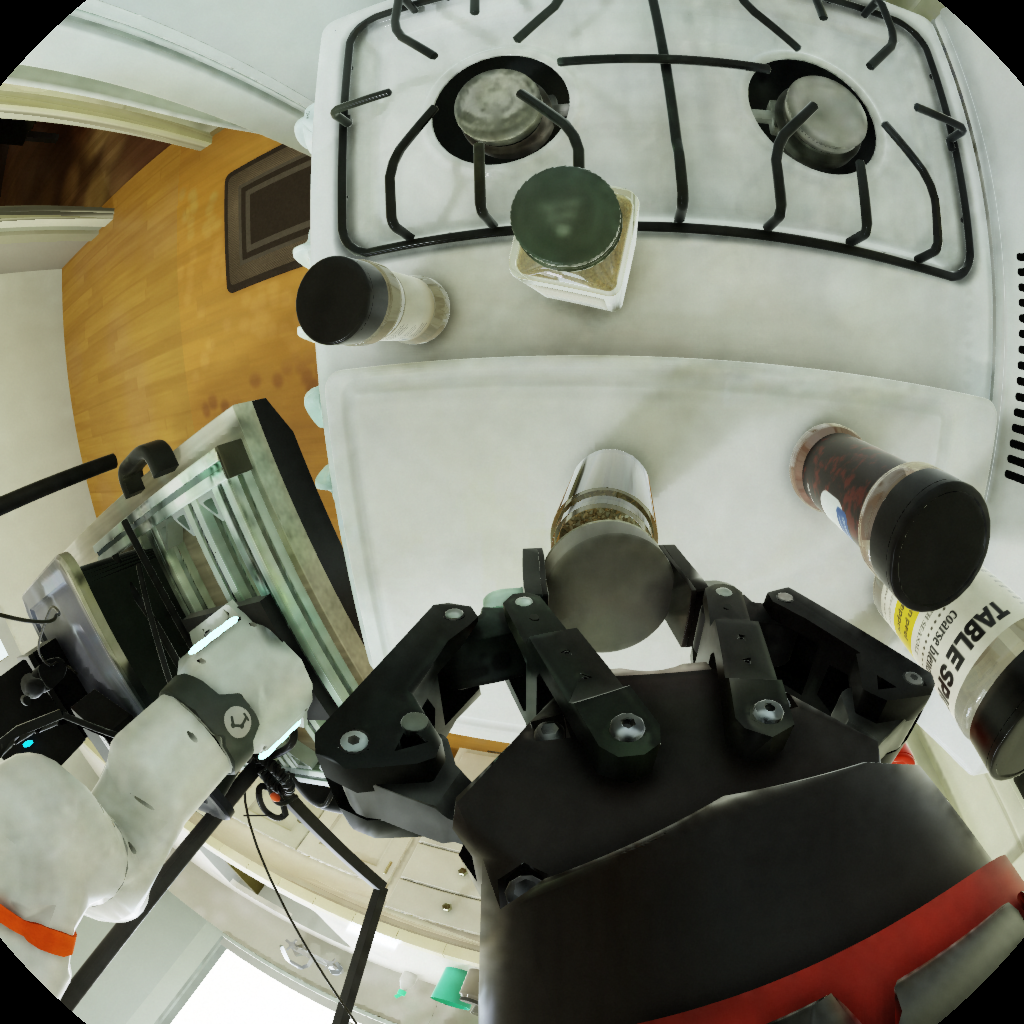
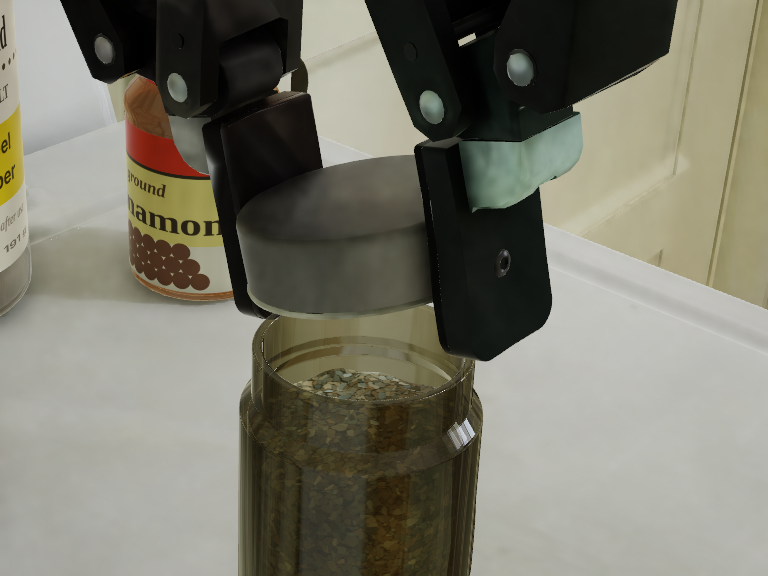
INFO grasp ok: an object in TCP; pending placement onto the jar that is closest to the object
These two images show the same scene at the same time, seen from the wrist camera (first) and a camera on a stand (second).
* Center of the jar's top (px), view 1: (602, 553)
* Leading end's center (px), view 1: (603, 579)
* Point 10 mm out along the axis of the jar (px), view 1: (600, 565)
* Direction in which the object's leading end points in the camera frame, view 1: [0.00, -0.31, 0.95]
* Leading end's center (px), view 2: (376, 268)
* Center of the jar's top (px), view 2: (363, 345)
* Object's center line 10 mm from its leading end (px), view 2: (367, 214)
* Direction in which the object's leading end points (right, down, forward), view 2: [0.16, 0.92, 0.35]
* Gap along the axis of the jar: 13.0 mm
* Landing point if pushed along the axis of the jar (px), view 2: (373, 333)
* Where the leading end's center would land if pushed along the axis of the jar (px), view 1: (605, 563)
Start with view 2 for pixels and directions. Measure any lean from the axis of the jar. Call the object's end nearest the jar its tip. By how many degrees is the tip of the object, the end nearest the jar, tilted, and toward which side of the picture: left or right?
12° to the right
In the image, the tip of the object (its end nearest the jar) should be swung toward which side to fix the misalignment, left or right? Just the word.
left
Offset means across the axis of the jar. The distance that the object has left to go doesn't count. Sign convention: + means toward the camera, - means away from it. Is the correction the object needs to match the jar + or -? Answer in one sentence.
The correction is +.
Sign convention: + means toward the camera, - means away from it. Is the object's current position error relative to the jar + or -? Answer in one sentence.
The error is -.
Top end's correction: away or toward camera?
toward
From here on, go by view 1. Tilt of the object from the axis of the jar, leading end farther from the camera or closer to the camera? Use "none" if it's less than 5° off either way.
none
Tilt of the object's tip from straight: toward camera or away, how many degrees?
Away, 3°
